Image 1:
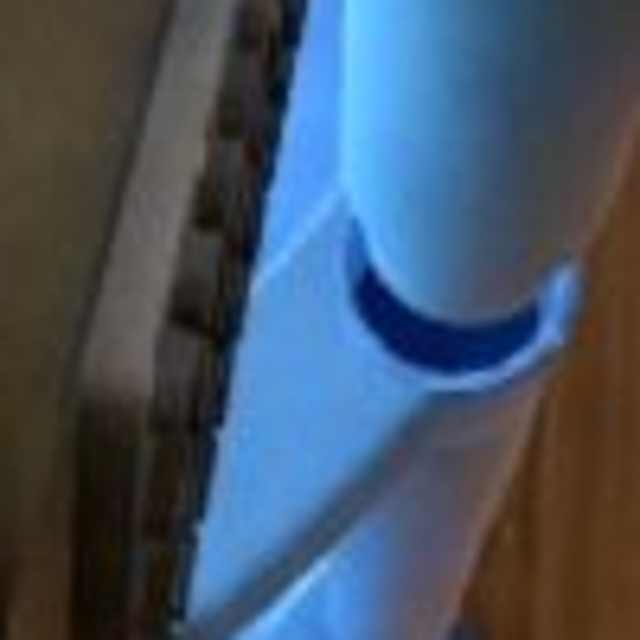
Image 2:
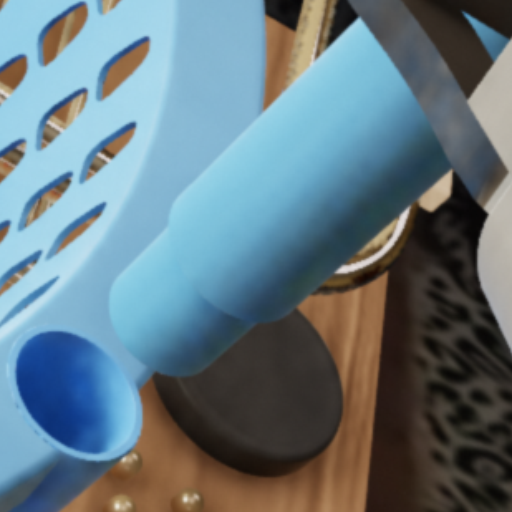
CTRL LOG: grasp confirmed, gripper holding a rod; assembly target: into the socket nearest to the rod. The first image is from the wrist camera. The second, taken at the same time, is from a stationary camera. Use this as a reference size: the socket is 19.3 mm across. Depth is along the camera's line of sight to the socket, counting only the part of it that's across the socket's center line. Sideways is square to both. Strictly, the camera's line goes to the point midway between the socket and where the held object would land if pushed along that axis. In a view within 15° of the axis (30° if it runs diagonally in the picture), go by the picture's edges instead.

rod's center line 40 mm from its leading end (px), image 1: [497, 66]
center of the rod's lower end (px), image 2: [160, 324]
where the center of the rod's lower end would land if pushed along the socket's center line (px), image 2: [75, 403]
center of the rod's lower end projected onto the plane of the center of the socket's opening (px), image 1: [455, 284]
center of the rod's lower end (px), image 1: [468, 219]
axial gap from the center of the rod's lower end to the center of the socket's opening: 22.3 mm
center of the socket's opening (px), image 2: [76, 392]
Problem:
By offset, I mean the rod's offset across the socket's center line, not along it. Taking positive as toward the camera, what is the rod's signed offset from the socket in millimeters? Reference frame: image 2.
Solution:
+1.7 mm
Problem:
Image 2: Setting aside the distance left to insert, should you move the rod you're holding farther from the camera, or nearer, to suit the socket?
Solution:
Farther
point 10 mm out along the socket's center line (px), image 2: [113, 357]
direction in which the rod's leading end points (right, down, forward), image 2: [-0.57, 0.46, 0.68]
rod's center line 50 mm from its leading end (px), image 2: [376, 121]
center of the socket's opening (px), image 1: [456, 261]
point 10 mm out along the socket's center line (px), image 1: [462, 233]
